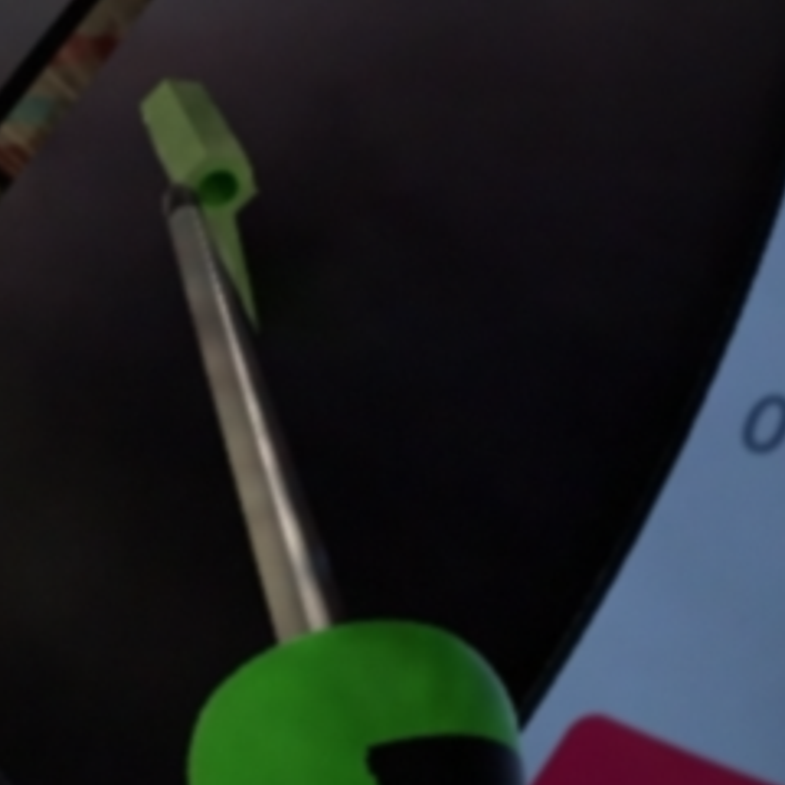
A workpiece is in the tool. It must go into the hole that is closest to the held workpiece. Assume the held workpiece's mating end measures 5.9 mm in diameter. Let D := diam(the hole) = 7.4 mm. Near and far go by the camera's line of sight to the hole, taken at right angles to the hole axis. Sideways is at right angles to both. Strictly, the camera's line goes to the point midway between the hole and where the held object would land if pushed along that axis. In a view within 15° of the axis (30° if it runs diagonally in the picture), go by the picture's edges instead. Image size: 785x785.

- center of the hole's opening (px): (217, 188)
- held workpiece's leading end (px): (176, 185)
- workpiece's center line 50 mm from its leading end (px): (220, 332)
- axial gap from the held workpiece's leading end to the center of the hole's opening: 0.16 cm
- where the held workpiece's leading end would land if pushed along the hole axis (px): (174, 180)
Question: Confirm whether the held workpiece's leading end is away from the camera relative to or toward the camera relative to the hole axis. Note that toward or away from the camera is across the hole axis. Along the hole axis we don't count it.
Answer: toward
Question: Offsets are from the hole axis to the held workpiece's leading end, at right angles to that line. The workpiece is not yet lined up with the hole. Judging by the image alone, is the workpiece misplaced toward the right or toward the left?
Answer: Toward the left
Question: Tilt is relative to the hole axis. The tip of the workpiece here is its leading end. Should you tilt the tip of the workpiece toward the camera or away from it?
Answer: toward
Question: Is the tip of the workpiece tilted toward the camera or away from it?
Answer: away
